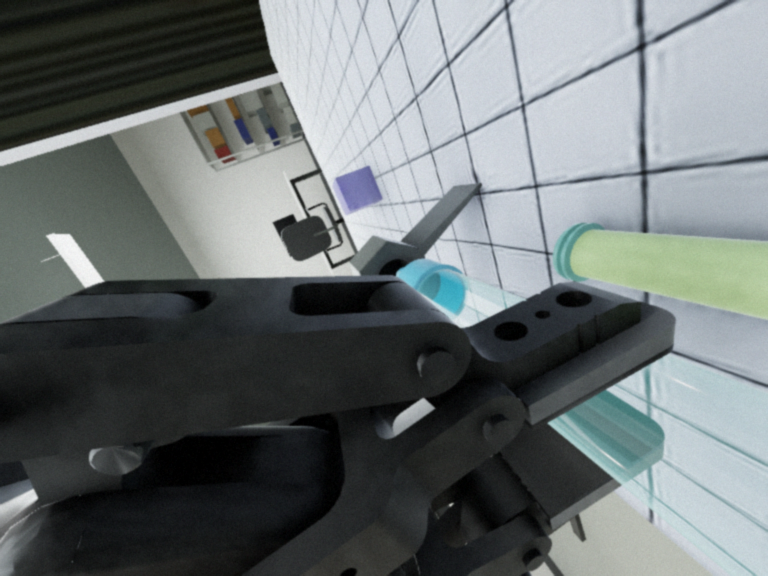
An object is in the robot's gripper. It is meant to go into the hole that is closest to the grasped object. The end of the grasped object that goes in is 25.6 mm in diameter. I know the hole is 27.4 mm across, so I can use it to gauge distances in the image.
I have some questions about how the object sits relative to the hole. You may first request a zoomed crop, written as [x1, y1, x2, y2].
[340, 190, 490, 340]
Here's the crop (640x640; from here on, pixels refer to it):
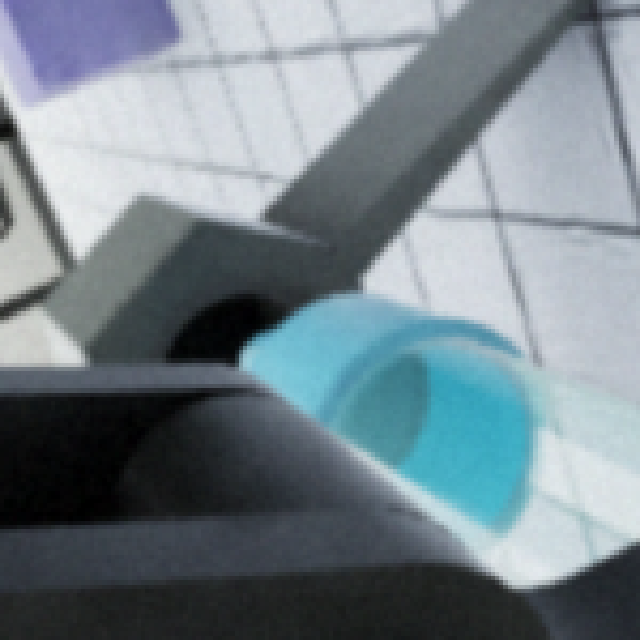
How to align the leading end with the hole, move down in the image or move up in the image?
Down
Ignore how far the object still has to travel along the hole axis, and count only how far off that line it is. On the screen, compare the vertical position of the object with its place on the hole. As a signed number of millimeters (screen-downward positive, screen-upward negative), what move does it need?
+3.3 mm
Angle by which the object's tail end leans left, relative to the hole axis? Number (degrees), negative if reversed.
-1
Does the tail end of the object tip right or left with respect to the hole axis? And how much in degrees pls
Right, 1°
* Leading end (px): (271, 364)
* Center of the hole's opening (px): (243, 379)
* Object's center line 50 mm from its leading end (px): (440, 463)
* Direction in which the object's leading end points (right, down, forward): [-0.33, -0.27, 0.90]
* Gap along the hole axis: 4.1 mm
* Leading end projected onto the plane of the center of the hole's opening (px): (261, 358)
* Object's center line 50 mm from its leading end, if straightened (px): (432, 468)
